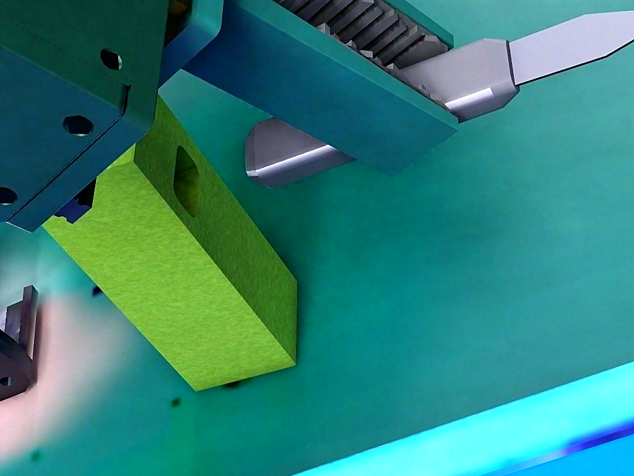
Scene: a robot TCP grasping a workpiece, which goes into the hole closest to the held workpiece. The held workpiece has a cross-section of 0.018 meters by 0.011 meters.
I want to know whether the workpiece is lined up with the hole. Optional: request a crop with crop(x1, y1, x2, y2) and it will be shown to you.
crop(120, 70, 360, 310)
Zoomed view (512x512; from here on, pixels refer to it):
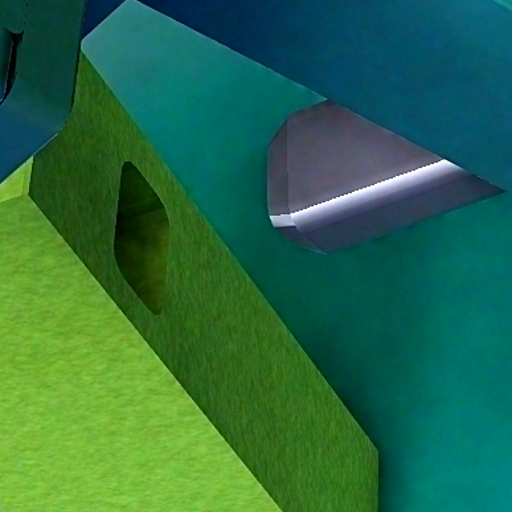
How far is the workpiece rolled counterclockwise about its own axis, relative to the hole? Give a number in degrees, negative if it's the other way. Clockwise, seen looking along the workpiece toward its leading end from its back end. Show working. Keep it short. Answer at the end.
Across its leading end, its midline runs from [283, 142] to [284, 244]
Matched to the hole, that would run from [289, 148] to [278, 238]
So it's rolled about 10° counterclockwise
Final answer: +10
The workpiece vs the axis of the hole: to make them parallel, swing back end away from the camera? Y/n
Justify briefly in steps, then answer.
Leading end at [284, 193]
10 mm back along its center line: [351, 168]
If it were straight, that would be at [355, 170]
The difference has a component of 2.6 px towards the camera
At about 2.54 px/mm, that's 2.6 / 2.54 = 1.0 mm
Its back end leans asin(1.0 / 10) = 6° that way, so its leading end points away from the camera
Final answer: yes
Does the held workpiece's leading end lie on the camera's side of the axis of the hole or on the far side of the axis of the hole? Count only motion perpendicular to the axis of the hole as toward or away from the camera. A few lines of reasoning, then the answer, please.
Leading end at [284, 193], hole at [142, 237]
Gap along the axis ≈ 22.0 mm
Pushed straight in, it lands at [132, 241]
Its miss has a component of 11.1 px towards the camera
Scale that way ≈ 3.05 px/mm
Offset = 11.1 / 3.05 = 3.6 mm
Final answer: camera's side
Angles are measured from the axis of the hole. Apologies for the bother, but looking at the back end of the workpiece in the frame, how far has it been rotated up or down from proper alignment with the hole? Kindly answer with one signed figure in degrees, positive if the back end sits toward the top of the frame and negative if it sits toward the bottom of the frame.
+2°
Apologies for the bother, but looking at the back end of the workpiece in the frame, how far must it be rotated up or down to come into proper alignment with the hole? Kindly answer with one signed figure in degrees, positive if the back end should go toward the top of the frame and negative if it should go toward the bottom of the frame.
-2°
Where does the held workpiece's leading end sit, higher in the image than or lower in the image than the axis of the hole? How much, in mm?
lower, 0.1 mm
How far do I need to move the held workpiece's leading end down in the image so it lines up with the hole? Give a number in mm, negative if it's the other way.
-0.1
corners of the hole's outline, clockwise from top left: [123, 150], [171, 213], [161, 325], [111, 263]
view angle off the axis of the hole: 67°
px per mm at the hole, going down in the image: 7.7
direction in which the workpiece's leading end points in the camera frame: [-0.87, 0.28, 0.41]
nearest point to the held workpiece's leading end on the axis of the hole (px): [293, 189]
